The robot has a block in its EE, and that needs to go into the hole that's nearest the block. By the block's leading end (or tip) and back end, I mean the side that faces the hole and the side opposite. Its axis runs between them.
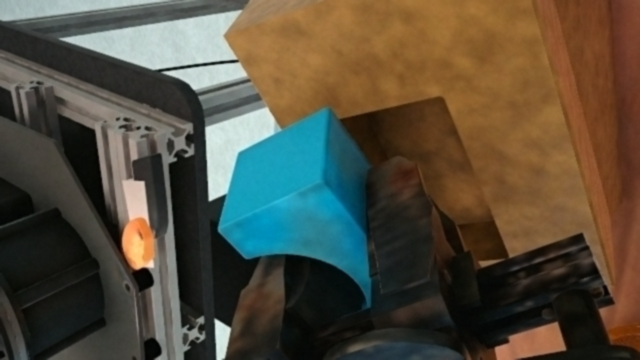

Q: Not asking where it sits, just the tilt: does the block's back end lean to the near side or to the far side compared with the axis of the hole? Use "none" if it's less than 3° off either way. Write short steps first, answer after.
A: If it were straight, the block would be seen about 49° from end-on
It's seen about 42° from end-on
Its back end leans 49 - 42 = 7° to the near side, so its leading end points to the far side
Answer: near side
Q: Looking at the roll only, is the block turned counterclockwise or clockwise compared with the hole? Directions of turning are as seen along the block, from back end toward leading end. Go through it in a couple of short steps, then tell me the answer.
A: Across its leading end, its midline runs from x=300, y=226 to x=388, y=187
Matched to the hole, that would run from x=297, y=222 to x=391, y=191
So it's rolled about 6° counterclockwise
Answer: counterclockwise
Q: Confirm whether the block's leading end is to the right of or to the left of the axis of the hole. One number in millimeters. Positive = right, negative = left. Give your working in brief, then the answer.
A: Leading end at x=343, y=207, hole at x=427, y=193
Gap along the axis ≈ 14.4 mm
Pushed straight in, it lands at x=355, y=173
Its miss has a component of 74.9 px left
Scale that way ≈ 3.39 px/mm
Offset = 74.9 / 3.39 = 22.1 mm
Answer: -22.1
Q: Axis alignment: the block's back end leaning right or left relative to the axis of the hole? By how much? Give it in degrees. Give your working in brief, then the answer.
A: Leading end at x=343, y=207
20 mm back along its center line: x=341, y=259
If it were straight, that would be at x=323, y=262
The difference has a component of 16.6 px right
At about 3.87 px/mm, that's 16.6 / 3.87 = 4.3 mm
Its back end leans asin(4.3 / 20) = 12° that way, so its leading end points left
Answer: right, 12°
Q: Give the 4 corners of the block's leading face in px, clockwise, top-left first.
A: x=235, y=152, x=329, y=104, x=437, y=255, x=353, y=287
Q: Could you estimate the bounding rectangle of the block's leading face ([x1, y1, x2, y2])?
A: [235, 104, 437, 287]
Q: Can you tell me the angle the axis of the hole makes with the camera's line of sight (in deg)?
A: 45°
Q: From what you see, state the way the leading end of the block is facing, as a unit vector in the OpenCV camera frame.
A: [0.05, -0.63, 0.77]
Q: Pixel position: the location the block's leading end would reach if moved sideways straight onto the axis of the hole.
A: x=419, y=228
